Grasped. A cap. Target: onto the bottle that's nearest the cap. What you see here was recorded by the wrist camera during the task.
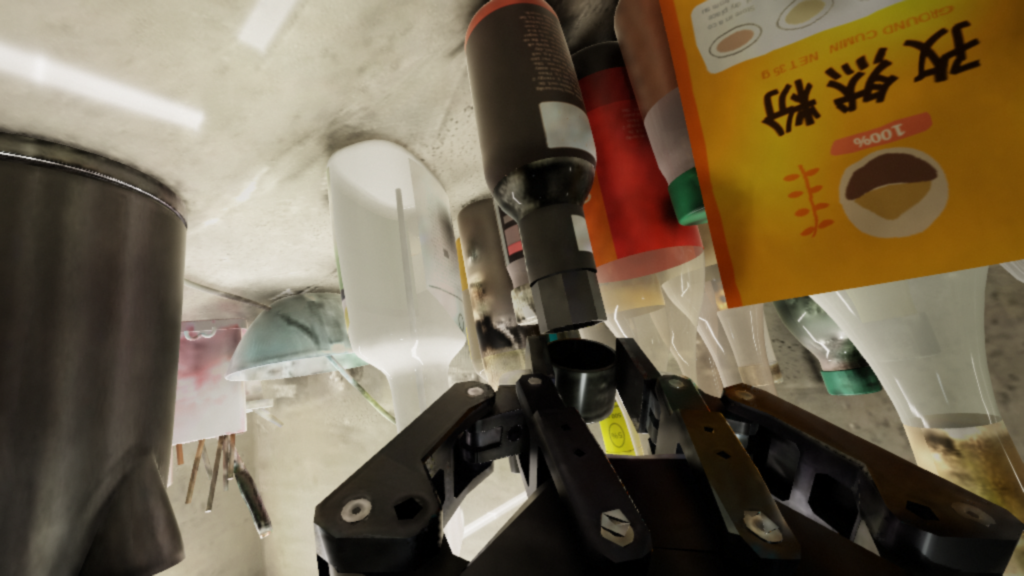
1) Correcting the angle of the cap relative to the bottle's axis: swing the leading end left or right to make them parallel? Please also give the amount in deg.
left, 15 degrees
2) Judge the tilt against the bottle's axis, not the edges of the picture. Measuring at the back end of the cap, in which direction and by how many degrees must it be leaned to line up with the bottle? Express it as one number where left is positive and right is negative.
-15°
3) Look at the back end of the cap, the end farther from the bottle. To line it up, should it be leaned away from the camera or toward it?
Toward it
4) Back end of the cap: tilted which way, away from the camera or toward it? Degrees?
Away from the camera, 28°
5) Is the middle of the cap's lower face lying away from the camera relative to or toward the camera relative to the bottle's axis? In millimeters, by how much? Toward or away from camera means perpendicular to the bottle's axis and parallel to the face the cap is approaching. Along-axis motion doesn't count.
Hard to tell from this view: probably between 14.0 mm toward and 5.0 mm away. A closer look or another angle would help.
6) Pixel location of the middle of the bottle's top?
[573, 327]
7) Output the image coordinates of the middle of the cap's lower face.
[579, 353]
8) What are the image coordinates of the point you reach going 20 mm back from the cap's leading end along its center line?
[576, 395]
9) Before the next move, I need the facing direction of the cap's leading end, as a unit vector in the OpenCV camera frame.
[0.01, -0.96, -0.28]
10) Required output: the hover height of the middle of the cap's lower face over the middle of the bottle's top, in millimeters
10.9 mm
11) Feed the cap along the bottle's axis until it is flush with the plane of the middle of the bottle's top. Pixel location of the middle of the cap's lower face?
[573, 327]
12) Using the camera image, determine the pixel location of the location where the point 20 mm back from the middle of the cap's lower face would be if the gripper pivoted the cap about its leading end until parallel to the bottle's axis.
[590, 401]
